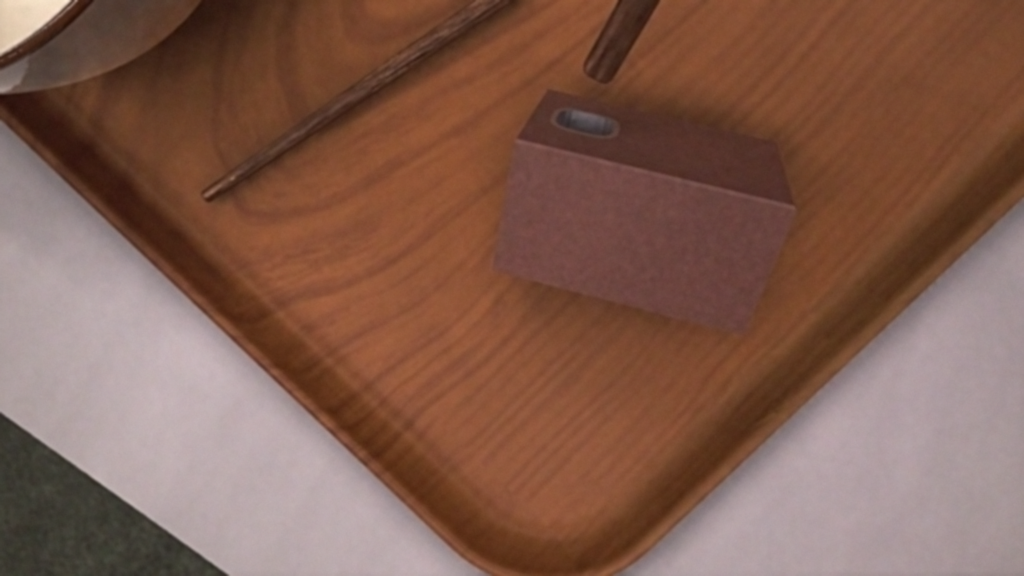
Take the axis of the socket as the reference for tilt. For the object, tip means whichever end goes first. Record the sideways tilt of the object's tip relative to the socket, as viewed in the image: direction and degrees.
Left, 16°
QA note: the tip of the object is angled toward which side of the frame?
Left
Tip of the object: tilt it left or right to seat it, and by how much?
Right by 16°
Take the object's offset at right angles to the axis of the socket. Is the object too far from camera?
No
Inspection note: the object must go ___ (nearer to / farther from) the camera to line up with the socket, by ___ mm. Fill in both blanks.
Farther from, 4 mm
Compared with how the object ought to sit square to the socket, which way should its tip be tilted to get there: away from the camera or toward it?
Toward it
